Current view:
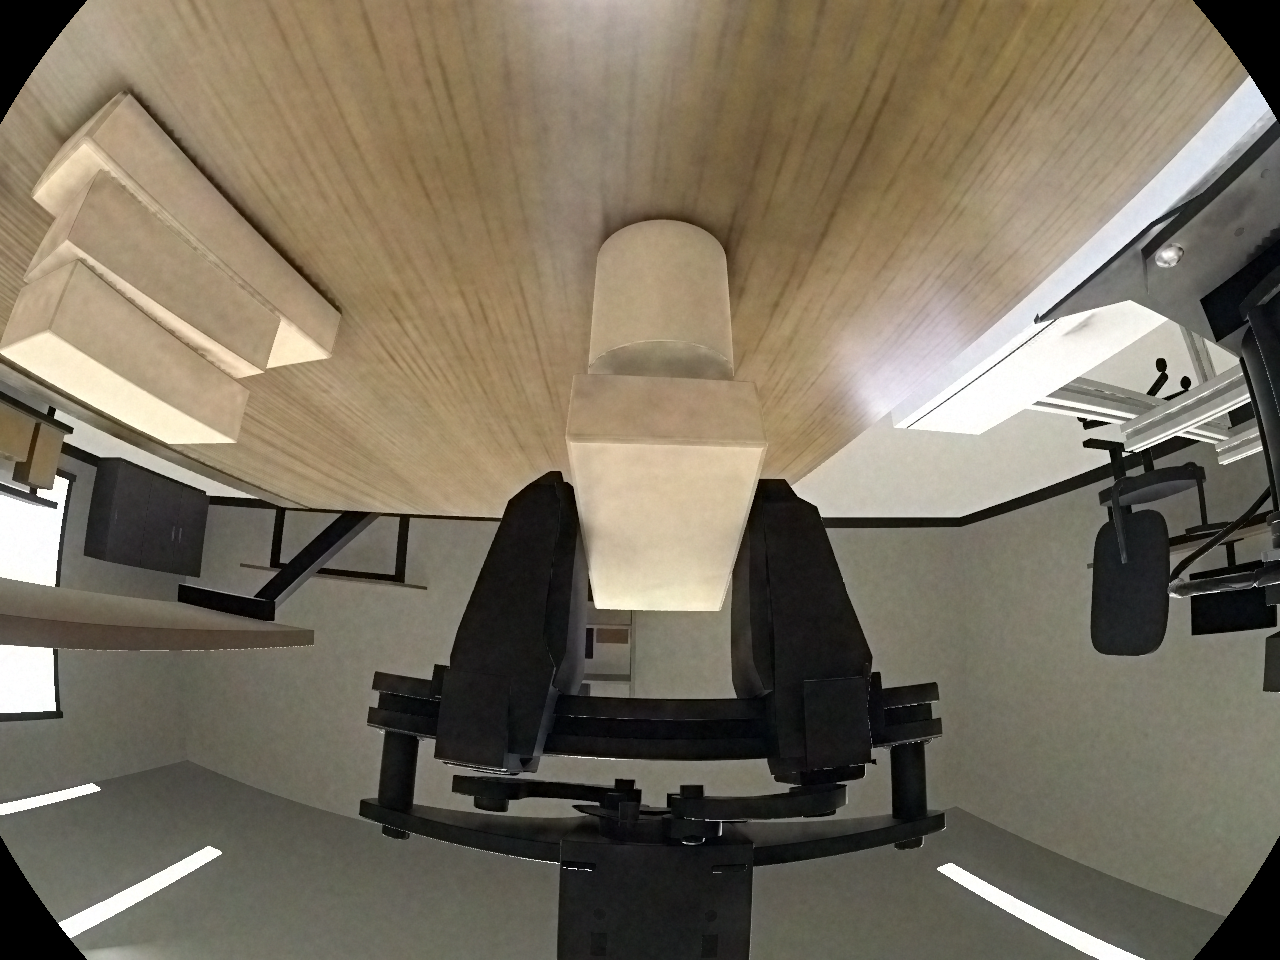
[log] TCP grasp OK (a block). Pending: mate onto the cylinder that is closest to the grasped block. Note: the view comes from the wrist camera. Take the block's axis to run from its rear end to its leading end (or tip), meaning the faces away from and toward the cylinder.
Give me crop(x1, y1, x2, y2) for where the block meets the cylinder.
crop(440, 260, 820, 640)
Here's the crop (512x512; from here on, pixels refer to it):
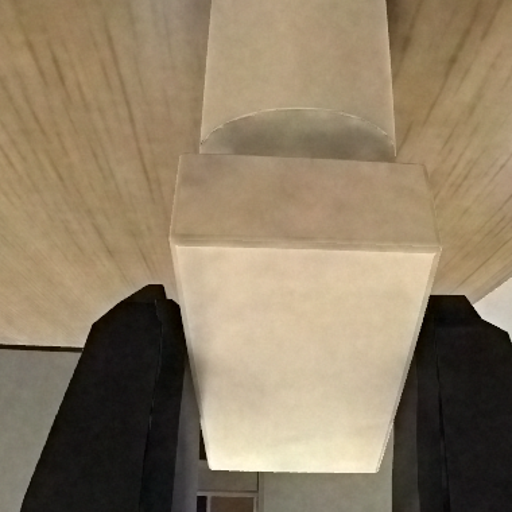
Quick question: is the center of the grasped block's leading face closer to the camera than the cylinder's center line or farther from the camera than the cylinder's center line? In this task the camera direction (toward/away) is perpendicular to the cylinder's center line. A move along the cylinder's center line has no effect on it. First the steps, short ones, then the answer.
Leading end at (299, 307), cylinder at (297, 159)
Gap along the axis ≈ 20.1 mm
Pushed straight on, it lands at (299, 187)
Its miss has a component of 27.4 px farther from the camera
Scale that way ≈ 2.7 px/mm
Offset = 27.4 / 2.7 = 10.1 mm
=> Farther
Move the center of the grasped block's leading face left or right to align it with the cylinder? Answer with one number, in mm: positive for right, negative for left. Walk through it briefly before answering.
Leading end at (299, 307), cylinder at (297, 159)
Gap along the axis ≈ 20.1 mm
Pushed straight on, it lands at (299, 187)
Its miss has a component of 2.2 px right
Scale that way ≈ 6.45 px/mm
Offset = 2.2 / 6.45 = 0.3 mm
=> -0.3
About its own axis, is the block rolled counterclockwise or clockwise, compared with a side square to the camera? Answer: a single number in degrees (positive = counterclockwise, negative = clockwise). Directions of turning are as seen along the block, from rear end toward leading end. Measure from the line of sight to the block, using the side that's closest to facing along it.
-1
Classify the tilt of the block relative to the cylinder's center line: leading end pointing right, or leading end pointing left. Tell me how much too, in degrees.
0°
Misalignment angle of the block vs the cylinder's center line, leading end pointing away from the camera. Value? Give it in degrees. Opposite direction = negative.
23
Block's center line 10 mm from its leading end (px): (298, 362)
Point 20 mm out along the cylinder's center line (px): (297, 289)
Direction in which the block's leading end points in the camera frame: [0.03, -0.79, 0.62]
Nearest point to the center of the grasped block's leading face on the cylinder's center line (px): (297, 290)
